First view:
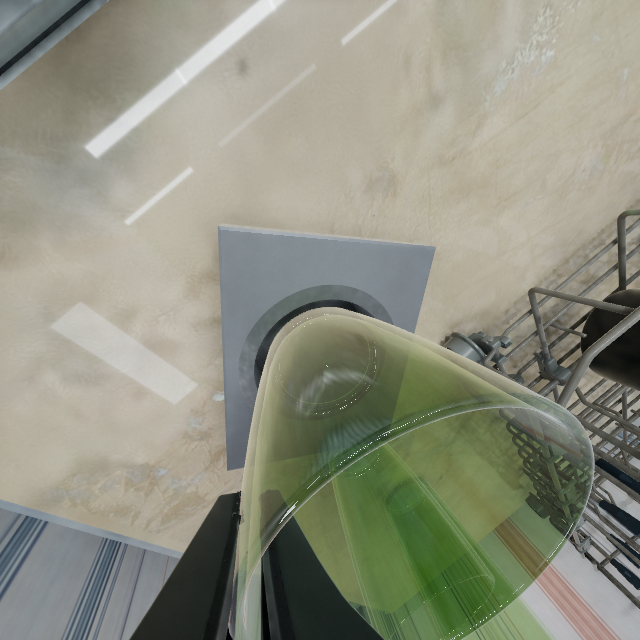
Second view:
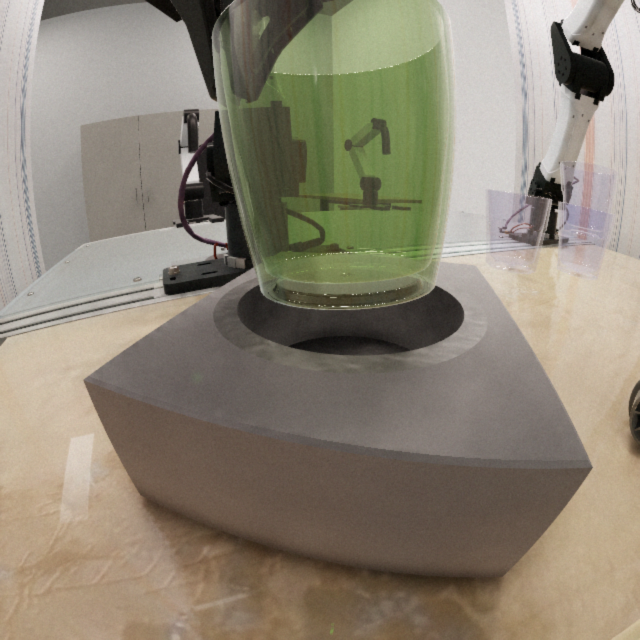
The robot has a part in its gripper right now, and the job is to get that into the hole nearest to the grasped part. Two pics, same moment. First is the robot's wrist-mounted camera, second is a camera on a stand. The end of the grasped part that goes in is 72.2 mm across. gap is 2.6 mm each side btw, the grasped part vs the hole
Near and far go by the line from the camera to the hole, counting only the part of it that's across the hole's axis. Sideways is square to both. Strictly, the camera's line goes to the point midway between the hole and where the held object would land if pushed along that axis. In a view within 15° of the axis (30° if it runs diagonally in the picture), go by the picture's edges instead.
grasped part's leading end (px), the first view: [324, 361]
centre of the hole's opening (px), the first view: [324, 365]
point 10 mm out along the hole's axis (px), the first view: [330, 375]
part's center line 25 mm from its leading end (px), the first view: [338, 386]
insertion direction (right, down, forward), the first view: [-0.30, -0.36, 0.88]
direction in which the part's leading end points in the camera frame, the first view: [-0.25, -0.31, 0.92]
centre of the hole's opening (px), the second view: [351, 298]
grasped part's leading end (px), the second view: [347, 283]
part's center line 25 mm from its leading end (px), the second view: [345, 213]
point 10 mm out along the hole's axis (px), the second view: [351, 270]
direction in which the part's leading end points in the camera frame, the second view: [0.06, 0.93, 0.35]
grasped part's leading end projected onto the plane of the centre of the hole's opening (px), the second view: [347, 293]
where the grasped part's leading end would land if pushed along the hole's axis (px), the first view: [322, 357]
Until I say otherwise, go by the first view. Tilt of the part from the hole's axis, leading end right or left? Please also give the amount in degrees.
1° right
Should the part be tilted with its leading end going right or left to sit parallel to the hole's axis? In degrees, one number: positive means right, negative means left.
-1
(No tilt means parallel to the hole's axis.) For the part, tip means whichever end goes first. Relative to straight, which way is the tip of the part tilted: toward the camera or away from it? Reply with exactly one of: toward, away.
away
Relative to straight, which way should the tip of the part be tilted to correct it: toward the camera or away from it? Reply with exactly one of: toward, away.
toward
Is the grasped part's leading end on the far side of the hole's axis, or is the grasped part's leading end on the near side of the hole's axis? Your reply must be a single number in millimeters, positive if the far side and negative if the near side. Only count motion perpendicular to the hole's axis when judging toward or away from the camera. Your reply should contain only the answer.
-5.3
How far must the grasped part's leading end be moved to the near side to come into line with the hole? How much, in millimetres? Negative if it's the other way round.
-5.3
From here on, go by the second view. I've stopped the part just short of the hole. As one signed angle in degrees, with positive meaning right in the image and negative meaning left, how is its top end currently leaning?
-3°
